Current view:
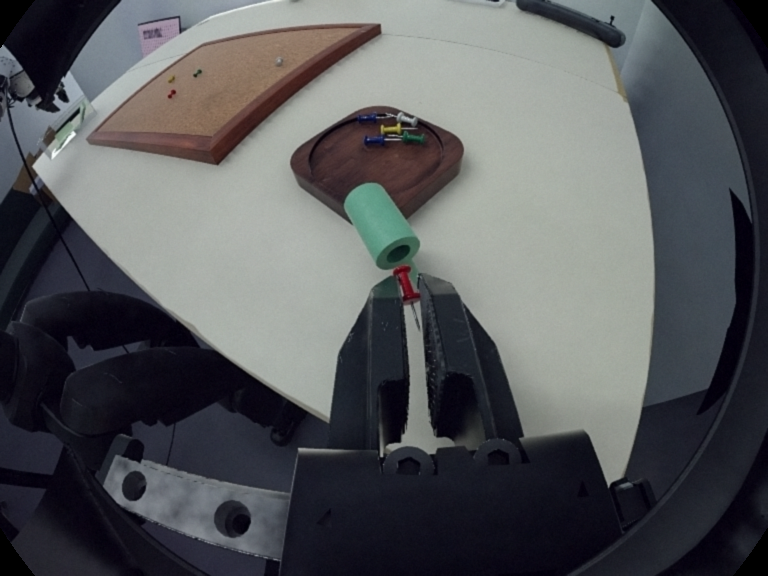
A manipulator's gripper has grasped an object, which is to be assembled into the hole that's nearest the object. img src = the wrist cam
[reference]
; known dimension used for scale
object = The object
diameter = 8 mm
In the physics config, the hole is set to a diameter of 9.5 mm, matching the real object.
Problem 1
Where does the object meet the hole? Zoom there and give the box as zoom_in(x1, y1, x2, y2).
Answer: zoom_in(320, 170, 480, 330)
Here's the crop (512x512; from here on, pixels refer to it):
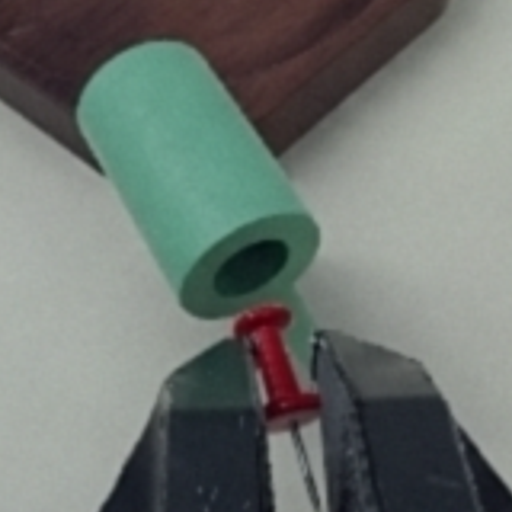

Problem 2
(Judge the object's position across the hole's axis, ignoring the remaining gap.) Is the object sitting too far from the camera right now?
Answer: Yes

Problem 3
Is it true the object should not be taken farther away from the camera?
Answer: Yes

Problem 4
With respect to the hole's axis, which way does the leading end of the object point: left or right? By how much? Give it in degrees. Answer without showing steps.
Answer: Right, 13°

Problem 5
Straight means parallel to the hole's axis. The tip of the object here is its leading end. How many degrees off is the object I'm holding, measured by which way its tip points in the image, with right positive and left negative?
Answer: 13°

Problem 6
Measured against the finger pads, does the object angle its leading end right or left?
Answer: Left

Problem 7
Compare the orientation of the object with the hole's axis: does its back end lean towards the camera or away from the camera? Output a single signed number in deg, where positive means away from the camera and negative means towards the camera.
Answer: 3
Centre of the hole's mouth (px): (251, 268)
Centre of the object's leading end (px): (259, 315)
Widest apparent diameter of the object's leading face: 64 px
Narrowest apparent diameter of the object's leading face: 26 px
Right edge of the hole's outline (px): (288, 246)
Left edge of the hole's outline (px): (214, 291)
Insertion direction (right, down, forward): [-0.43, -0.79, 0.44]
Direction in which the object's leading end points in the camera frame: [-0.24, -0.90, 0.36]
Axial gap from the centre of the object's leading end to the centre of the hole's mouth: 4.7 mm
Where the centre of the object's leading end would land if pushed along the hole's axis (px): (240, 283)
